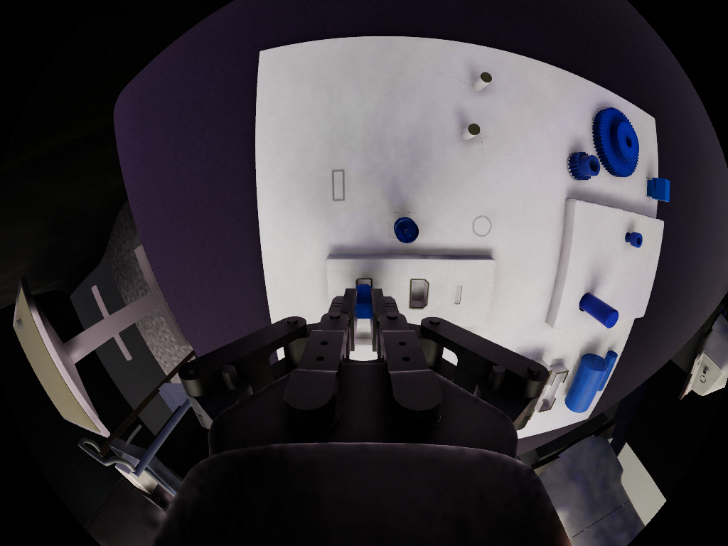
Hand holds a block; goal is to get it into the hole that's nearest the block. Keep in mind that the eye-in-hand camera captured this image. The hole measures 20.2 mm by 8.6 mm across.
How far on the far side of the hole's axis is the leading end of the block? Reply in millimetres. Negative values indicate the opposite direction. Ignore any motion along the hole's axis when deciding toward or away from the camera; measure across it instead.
0.5

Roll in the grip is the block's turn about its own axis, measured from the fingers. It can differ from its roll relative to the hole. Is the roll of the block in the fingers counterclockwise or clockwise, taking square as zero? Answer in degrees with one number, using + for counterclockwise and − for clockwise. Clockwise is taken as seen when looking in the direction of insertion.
2.1

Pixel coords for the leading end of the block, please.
[364, 296]

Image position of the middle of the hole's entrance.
[364, 293]

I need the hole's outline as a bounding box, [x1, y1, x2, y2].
[357, 279, 371, 307]

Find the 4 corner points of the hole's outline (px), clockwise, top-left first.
[357, 279], [370, 279], [371, 307], [358, 307]

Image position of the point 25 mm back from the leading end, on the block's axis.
[364, 310]

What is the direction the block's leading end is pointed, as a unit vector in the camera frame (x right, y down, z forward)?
[-0.01, -0.22, 0.97]

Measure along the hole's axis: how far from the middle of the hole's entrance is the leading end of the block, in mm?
3.9 mm

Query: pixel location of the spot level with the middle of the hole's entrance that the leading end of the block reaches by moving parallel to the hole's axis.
[364, 294]

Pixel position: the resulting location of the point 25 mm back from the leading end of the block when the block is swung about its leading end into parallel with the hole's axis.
[361, 313]
